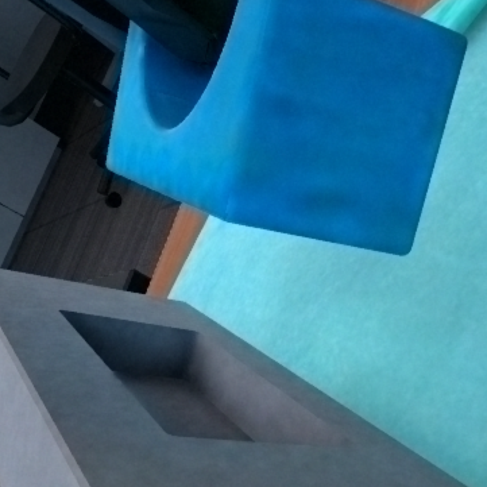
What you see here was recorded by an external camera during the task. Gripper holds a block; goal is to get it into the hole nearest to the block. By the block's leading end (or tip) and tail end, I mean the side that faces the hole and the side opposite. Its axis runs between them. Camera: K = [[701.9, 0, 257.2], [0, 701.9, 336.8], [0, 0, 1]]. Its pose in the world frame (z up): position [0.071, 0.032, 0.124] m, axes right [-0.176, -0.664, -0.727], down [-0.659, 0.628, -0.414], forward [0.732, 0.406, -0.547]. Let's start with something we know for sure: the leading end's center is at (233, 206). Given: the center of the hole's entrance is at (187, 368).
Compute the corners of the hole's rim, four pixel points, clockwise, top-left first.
(57, 309), (198, 331), (362, 449), (168, 435)
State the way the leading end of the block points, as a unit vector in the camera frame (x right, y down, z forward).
[-0.23, 0.95, 0.23]
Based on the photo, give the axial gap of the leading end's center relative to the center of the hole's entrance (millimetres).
28.5
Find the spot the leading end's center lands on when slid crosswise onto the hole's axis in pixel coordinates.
(229, 205)
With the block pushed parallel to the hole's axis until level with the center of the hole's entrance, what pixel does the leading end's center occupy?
(190, 370)
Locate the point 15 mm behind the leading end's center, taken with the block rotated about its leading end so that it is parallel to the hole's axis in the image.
(257, 114)
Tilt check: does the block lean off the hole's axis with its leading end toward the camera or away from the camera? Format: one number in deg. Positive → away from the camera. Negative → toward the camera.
+3
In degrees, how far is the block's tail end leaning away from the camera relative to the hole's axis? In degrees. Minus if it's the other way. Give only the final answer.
-3
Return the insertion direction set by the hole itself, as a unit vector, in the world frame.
[-0.45, 0.84, -0.30]
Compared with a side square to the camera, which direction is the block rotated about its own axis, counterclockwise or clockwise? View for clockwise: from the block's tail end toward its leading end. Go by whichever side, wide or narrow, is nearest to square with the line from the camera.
Counterclockwise
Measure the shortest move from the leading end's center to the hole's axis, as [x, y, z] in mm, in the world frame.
[0.5, 0.4, 0.4]
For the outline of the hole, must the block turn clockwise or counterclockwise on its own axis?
Counterclockwise
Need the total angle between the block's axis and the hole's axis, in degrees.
3
